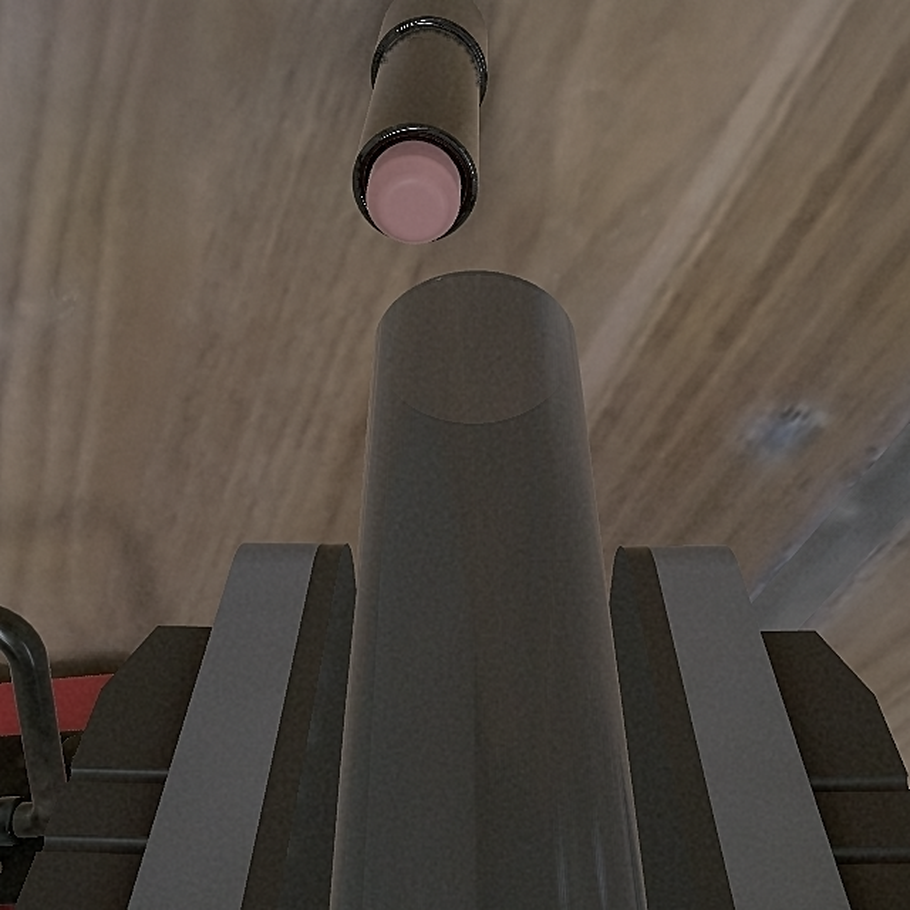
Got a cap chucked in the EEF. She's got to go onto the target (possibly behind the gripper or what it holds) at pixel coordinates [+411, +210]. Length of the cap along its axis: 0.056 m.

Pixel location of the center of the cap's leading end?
(474, 353)

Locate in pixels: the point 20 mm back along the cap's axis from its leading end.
(478, 521)

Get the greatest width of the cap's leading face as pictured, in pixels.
203

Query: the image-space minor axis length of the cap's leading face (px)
155

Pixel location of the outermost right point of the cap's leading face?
(575, 358)

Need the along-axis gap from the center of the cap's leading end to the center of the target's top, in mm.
34.8

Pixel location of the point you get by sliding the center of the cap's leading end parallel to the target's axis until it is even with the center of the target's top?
(477, 193)

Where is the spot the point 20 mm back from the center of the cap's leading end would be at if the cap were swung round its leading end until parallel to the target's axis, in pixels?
(472, 497)

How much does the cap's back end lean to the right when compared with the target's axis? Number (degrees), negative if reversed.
2

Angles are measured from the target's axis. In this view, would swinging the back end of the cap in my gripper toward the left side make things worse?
No

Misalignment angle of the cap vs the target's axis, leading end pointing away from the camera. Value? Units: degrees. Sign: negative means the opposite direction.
-7

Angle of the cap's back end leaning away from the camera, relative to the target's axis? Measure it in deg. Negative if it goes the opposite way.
7

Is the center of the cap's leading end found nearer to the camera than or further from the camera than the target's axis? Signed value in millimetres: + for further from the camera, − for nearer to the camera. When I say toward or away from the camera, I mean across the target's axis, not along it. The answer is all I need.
-3.0

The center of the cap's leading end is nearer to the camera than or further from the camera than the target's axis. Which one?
Nearer

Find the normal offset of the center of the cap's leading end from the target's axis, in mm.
8.2

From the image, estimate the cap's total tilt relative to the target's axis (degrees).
8
